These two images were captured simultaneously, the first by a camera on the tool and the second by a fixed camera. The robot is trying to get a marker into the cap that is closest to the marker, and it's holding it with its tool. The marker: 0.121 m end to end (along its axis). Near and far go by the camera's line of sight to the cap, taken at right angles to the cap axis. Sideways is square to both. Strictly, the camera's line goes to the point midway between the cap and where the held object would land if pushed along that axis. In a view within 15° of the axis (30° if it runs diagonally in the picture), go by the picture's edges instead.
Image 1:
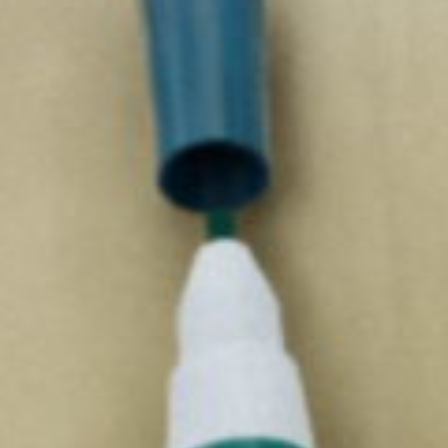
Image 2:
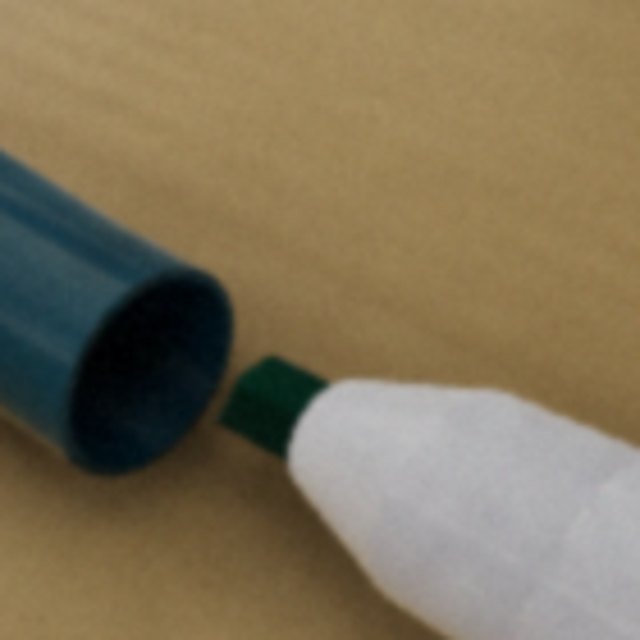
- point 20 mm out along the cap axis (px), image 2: (418, 542)
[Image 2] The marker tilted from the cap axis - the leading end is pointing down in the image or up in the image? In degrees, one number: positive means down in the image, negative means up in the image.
2
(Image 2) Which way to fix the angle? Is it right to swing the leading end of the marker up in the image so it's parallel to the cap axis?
yes
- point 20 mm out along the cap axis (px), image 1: (224, 318)
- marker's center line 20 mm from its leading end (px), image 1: (231, 349)
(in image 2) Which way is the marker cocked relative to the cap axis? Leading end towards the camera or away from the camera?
away
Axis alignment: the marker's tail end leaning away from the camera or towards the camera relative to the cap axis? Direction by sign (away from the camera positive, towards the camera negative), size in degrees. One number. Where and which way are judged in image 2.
-2
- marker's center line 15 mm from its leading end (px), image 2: (445, 508)
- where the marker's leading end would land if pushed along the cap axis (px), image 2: (152, 345)
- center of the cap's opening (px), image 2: (150, 375)
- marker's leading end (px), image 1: (219, 209)
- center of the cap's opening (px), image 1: (213, 178)
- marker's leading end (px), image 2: (227, 391)
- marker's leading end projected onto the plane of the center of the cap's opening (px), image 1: (215, 166)
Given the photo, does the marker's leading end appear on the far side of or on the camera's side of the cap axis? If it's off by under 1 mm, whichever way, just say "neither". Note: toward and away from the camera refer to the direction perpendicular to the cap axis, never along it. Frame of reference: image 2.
camera's side
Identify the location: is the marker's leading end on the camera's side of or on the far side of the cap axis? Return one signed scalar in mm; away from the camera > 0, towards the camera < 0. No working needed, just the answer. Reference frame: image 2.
-1
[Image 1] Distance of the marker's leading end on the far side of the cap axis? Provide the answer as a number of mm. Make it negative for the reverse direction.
-2
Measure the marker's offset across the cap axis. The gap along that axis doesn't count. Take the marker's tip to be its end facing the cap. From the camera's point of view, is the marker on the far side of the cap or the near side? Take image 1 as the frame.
The near side
